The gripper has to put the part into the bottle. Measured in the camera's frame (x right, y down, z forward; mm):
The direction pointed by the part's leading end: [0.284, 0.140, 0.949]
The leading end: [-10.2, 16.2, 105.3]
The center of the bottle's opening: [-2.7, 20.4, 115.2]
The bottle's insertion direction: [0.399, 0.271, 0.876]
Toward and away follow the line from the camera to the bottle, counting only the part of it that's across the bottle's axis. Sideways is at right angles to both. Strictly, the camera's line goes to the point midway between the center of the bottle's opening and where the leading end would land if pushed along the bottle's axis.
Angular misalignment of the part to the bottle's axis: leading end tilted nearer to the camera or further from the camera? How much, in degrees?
9° further
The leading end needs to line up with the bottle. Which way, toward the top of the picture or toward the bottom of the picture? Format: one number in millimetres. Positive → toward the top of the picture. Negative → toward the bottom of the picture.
-0.3
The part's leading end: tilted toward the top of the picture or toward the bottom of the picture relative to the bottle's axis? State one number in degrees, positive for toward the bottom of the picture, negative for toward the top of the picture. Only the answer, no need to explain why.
-6
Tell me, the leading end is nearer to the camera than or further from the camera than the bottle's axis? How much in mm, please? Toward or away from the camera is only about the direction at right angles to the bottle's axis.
2.8 mm further
